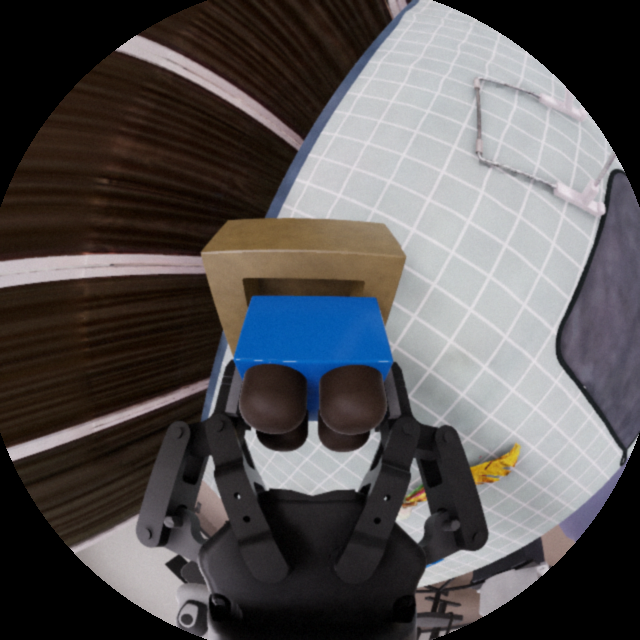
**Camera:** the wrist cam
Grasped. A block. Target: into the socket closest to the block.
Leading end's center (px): (313,338)
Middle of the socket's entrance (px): (303,323)
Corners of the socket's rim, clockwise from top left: (241,278), (365,280), (349,356), (258,354)
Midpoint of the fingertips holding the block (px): (313,363)
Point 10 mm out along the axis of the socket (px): (302,336)
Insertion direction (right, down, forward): [-0.02, -0.69, 0.72]
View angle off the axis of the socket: 45°
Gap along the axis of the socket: 8.9 mm
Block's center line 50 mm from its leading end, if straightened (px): (313,421)
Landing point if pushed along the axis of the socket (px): (313,327)
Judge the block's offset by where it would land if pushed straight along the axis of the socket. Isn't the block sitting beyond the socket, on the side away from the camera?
Yes
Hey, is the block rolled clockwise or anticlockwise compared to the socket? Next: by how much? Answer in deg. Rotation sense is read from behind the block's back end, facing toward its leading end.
Anticlockwise, 1°
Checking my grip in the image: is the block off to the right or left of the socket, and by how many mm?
Right, 6.4 mm
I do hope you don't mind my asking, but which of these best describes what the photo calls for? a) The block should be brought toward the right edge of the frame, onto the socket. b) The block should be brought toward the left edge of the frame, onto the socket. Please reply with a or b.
b
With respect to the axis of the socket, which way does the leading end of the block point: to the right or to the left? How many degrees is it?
0°
